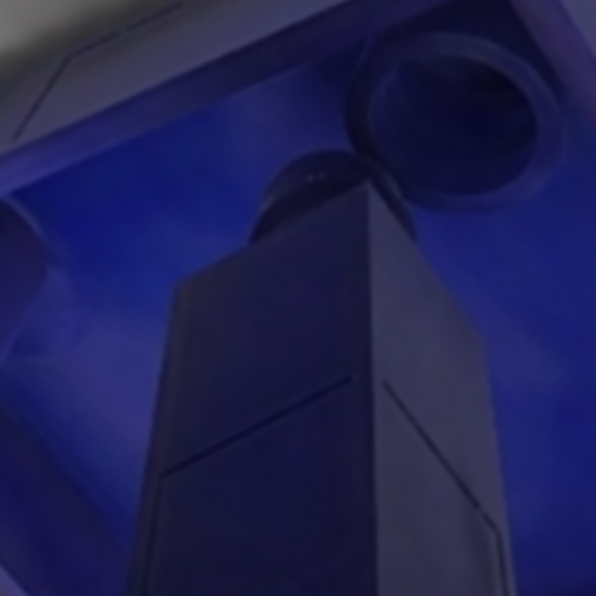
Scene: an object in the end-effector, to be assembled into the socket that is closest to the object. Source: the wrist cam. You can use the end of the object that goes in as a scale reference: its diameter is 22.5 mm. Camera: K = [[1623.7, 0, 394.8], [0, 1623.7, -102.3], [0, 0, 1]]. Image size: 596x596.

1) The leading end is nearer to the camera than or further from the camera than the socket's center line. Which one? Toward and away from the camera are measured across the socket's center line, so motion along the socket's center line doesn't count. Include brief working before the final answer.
Leading end at (332, 206), socket at (452, 126)
Gap along the axis ≈ 7.8 mm
Pushed straight in, it lands at (343, 174)
Its miss has a component of 79.4 px further from the camera
Scale that way ≈ 5.33 px/mm
Offset = 79.4 / 5.33 = 14.9 mm
Answer: Further
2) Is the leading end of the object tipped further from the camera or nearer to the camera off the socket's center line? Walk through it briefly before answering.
If it were straight, the object would be seen about 41° from end-on
It's seen about 33° from end-on
Its back end leans 41 - 33 = 8° nearer to the camera, so its leading end points further from the camera
Answer: Further
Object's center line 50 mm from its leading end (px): (329, 439)
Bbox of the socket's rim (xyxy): [369, 54, 537, 195]
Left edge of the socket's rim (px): (370, 99)
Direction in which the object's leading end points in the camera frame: [-0.03, -0.38, 0.93]
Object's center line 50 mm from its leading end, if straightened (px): (238, 466)
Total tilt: 14°
